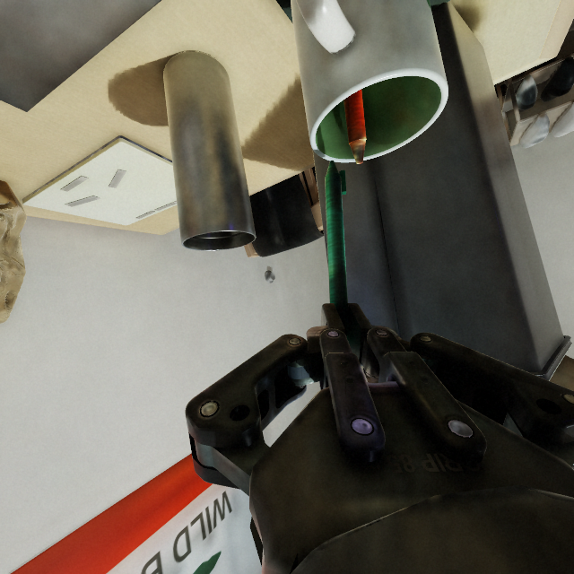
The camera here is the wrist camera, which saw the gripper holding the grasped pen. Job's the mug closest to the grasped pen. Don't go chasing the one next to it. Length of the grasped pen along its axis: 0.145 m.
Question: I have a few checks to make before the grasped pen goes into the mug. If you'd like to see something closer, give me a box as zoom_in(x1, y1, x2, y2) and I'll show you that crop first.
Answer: zoom_in(130, 0, 440, 310)
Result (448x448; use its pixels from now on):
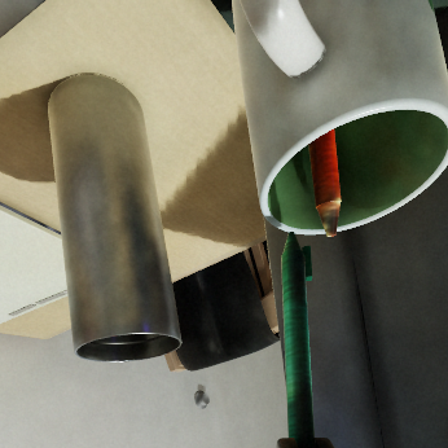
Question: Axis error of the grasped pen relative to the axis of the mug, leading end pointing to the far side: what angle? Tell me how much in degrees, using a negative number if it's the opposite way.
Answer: 13
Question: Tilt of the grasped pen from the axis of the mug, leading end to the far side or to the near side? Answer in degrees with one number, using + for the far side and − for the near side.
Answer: 13
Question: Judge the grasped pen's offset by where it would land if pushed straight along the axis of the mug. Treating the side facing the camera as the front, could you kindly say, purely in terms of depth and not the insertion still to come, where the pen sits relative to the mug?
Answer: Behind it
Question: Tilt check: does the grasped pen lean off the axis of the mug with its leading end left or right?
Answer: right
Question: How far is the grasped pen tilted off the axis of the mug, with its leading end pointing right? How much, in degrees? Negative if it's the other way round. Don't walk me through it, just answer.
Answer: 5
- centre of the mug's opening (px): (352, 184)
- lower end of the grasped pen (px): (291, 233)
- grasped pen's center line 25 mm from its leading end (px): (293, 276)
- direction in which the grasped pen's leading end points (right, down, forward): [0.00, -0.97, 0.25]
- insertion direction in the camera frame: [-0.15, -0.99, 0.06]
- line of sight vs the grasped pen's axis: 51°
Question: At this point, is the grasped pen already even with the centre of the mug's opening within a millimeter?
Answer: no
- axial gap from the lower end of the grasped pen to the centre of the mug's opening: 5.8 mm
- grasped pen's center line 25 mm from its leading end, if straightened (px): (299, 280)
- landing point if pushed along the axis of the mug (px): (289, 222)
